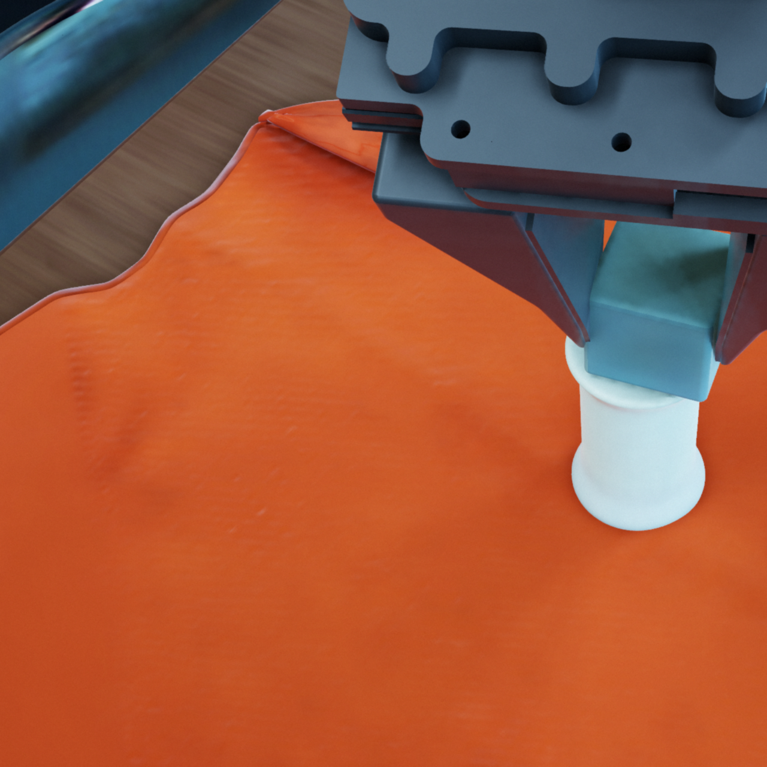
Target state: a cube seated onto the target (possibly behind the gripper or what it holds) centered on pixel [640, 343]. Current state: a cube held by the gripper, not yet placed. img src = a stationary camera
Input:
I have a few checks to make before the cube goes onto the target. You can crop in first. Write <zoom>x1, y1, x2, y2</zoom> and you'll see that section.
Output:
<zoom>447, 160, 767, 480</zoom>
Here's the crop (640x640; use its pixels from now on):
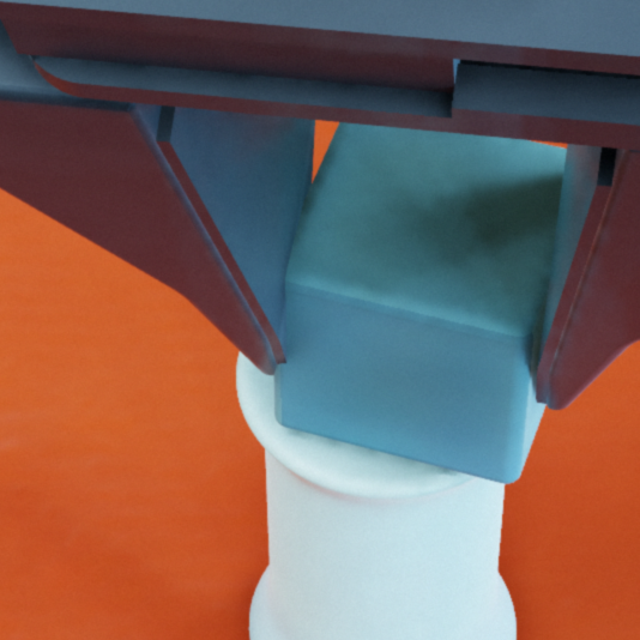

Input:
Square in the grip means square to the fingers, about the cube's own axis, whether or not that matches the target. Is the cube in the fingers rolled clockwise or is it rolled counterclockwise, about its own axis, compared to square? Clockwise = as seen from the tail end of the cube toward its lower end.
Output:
Clockwise

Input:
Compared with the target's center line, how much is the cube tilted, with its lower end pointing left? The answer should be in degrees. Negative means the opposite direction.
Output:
0

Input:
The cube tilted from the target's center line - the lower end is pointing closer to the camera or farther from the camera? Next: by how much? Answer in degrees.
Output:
Closer, 1°

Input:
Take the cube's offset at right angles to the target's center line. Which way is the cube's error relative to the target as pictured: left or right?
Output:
Right

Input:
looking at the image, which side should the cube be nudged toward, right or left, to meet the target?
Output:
left

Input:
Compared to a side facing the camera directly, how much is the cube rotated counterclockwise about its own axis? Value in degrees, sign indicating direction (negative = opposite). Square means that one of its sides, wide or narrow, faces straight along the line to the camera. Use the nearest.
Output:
-15
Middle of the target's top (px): (387, 366)
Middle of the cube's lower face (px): (427, 369)
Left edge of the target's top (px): (235, 362)
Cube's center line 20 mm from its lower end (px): (434, 232)
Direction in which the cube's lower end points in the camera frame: [0.13, 0.60, 0.79]
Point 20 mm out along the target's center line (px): (391, 234)

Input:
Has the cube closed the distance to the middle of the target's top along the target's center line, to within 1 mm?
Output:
Yes
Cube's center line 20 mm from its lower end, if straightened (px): (434, 236)
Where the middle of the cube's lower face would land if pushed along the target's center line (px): (427, 372)
